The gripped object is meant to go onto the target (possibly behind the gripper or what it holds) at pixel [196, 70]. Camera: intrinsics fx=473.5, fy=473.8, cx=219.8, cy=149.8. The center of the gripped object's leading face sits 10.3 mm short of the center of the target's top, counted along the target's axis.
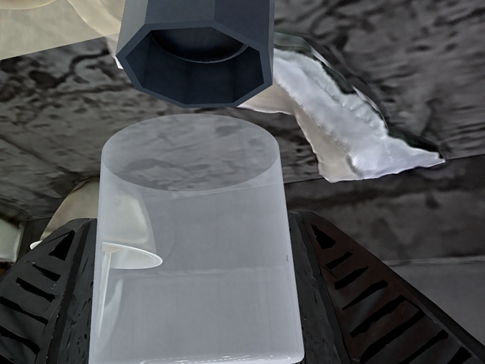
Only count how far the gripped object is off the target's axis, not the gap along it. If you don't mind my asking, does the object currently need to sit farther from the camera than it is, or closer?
closer
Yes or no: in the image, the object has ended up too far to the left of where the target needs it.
No
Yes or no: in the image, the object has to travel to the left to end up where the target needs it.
Yes
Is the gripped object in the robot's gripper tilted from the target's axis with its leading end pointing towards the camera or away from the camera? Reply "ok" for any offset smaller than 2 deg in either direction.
away
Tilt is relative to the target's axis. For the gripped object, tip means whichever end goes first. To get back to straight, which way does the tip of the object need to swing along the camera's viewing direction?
Toward the camera
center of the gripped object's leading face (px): (191, 158)
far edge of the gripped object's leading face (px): (188, 191)
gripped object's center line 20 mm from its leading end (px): (195, 271)
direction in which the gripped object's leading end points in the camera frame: [-0.06, -0.89, 0.44]
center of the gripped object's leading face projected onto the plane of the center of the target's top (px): (196, 108)
